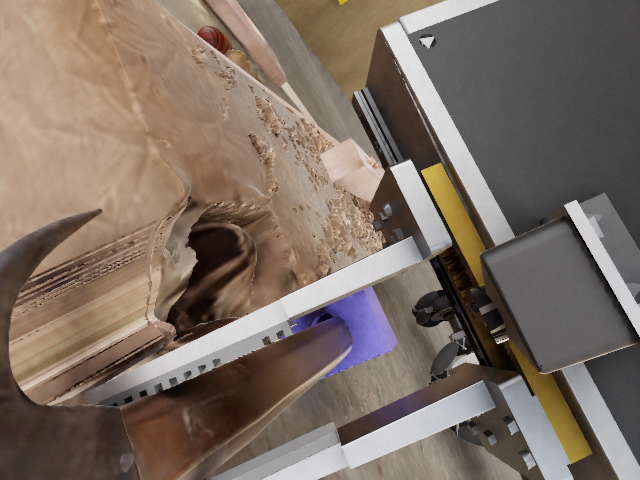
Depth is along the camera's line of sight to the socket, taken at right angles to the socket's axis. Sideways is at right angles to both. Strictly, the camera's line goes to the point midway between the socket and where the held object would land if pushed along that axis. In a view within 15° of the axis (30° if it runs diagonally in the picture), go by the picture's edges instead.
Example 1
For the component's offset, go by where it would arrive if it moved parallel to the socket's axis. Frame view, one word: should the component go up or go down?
up
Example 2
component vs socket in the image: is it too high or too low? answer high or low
low
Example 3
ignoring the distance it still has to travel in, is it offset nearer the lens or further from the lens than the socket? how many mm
nearer the lens, 8.3 mm
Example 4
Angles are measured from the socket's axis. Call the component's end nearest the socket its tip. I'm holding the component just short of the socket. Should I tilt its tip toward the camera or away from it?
Toward the camera.
